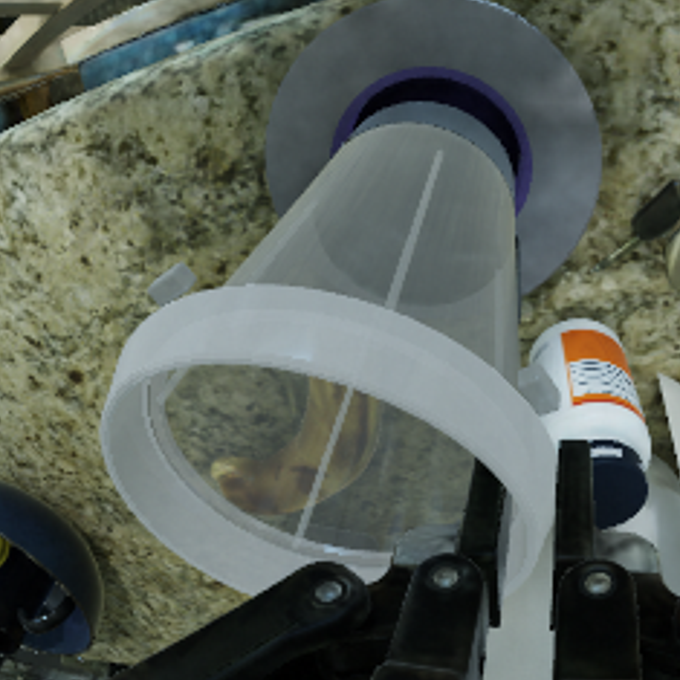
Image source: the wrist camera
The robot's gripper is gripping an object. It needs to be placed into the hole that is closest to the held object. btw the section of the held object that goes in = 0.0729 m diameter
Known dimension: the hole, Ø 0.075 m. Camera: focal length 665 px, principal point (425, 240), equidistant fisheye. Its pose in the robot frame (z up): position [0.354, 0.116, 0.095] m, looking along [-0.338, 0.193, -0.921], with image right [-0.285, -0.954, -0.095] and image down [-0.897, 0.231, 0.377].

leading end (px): (425, 183)
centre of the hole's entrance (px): (429, 168)
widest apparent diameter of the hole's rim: 183 px
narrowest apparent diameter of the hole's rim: 174 px
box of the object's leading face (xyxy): [340, 100, 514, 258]
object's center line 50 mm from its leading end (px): (402, 251)
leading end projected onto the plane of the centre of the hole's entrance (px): (427, 178)
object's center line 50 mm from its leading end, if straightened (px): (411, 229)
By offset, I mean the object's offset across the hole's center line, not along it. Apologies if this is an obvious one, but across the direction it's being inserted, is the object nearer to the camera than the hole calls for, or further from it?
further
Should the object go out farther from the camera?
No
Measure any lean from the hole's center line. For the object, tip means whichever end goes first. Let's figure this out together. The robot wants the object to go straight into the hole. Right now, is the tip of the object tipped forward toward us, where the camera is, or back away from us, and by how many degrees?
Forward toward us, 10 degrees.
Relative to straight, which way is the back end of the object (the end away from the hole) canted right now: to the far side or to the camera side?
Far side
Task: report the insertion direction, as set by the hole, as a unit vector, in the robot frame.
[0.00, 0.00, -1.00]
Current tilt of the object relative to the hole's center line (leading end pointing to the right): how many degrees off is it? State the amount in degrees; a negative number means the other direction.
1
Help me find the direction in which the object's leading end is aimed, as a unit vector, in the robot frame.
[0.14, -0.11, -0.98]
